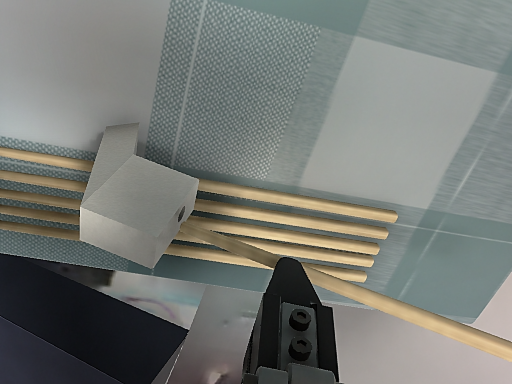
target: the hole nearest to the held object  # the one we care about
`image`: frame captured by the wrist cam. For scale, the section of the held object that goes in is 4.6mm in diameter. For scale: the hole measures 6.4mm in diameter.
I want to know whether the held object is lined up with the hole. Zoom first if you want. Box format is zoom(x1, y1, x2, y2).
zoom(160, 170, 270, 280)
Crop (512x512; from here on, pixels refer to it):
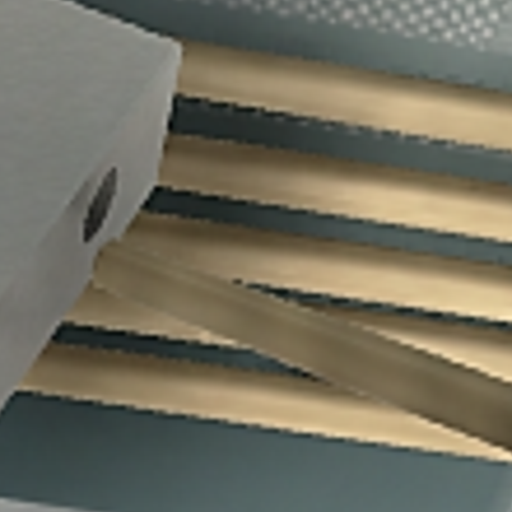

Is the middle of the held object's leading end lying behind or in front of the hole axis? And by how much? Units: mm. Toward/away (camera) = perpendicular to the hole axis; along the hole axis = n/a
2.8 mm in front
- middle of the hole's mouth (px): x=100, y=205
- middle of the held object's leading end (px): x=98, y=260
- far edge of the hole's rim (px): x=108, y=209
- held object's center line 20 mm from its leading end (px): x=330, y=348
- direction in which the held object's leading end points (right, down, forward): [-0.93, -0.33, 0.17]
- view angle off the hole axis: 77.1 degrees
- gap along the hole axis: 2.1 mm
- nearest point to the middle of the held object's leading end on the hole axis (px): x=124, y=214
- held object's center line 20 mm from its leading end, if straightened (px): x=331, y=352
